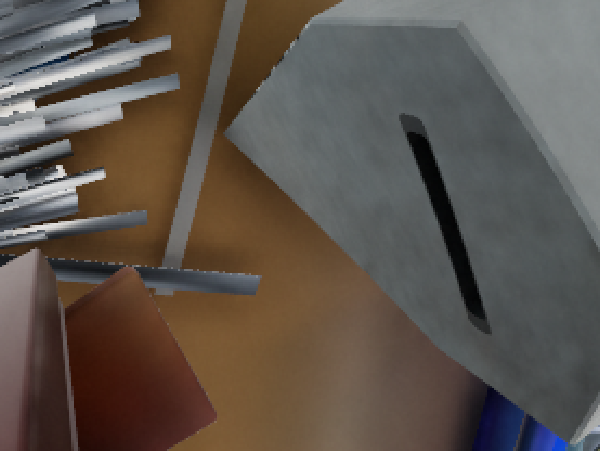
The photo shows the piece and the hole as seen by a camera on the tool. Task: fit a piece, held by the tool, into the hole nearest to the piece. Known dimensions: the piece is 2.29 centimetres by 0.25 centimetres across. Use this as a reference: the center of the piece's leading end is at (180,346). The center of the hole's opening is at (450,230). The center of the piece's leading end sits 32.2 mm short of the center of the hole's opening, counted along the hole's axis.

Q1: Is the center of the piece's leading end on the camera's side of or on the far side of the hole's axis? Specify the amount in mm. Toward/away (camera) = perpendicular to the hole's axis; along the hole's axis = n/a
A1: Far side, 1.5 mm
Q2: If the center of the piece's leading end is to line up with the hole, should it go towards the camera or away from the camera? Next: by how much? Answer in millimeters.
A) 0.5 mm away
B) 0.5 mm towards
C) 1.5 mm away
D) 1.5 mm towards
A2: D
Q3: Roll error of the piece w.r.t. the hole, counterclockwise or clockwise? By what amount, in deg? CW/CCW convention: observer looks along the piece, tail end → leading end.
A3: Clockwise, 9 deg
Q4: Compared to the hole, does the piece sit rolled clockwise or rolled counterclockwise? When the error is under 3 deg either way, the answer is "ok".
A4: Clockwise
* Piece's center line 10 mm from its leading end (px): (99,395)
